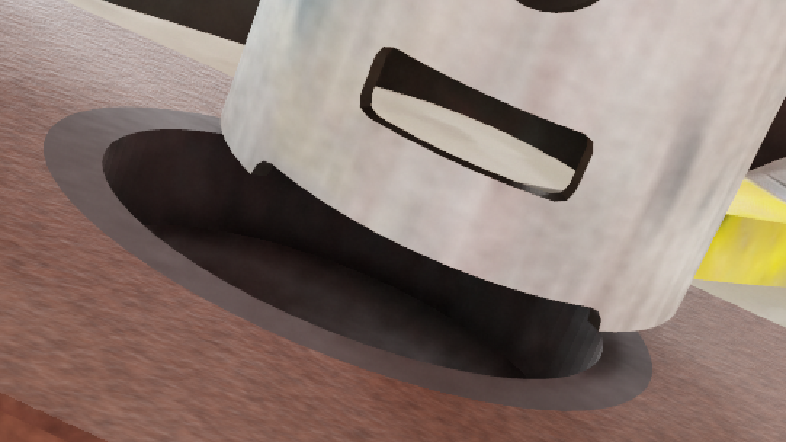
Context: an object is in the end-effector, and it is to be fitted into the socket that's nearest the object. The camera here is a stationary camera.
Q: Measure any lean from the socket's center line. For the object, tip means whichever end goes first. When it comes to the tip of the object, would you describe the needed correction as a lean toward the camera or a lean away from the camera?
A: Toward
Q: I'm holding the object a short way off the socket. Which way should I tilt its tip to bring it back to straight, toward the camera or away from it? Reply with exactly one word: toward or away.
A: toward
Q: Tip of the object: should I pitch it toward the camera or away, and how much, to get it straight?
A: Toward, 3.5°
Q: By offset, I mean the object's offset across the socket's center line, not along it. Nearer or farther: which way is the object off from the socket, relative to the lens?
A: Farther
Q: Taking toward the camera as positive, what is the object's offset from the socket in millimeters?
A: -6 mm
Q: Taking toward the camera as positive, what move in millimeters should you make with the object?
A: 6 mm
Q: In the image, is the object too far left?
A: No
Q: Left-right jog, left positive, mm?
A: 8 mm
